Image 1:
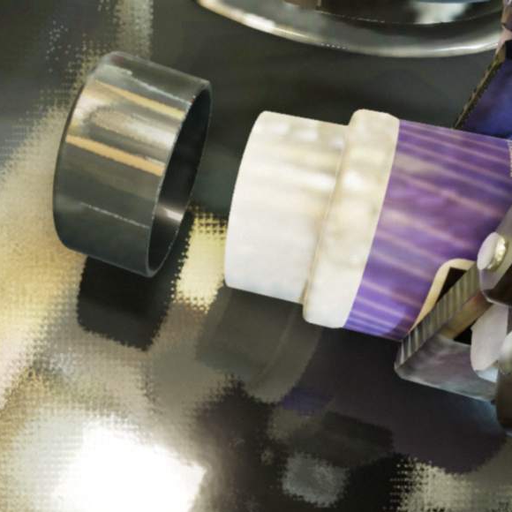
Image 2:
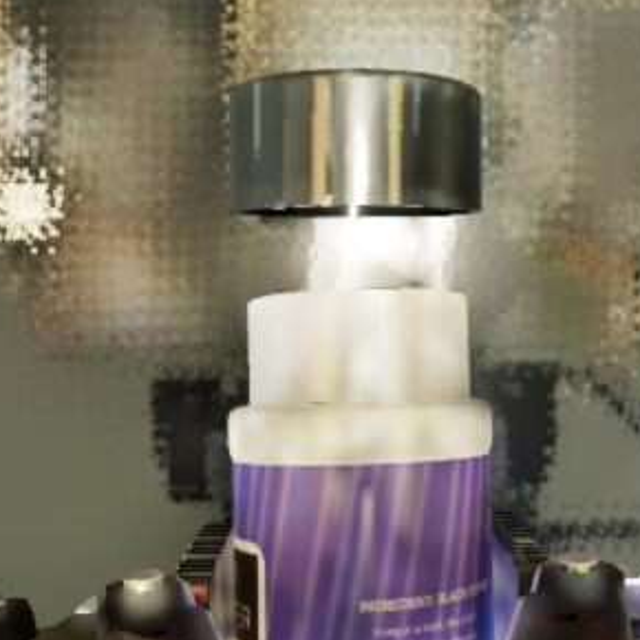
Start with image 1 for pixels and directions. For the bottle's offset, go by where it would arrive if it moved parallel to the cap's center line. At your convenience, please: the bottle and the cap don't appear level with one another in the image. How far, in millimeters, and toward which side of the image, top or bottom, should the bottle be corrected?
Toward the bottom, 1.2 mm
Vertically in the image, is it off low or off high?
High
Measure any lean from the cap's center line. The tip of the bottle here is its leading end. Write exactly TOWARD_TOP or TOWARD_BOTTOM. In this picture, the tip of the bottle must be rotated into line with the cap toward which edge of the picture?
TOWARD_TOP
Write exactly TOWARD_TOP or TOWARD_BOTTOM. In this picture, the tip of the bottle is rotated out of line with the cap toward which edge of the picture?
TOWARD_BOTTOM
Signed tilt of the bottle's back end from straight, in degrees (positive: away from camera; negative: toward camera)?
-7°
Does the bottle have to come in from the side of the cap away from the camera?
No
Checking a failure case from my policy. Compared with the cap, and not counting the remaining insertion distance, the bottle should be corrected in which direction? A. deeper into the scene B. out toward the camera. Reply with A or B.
A
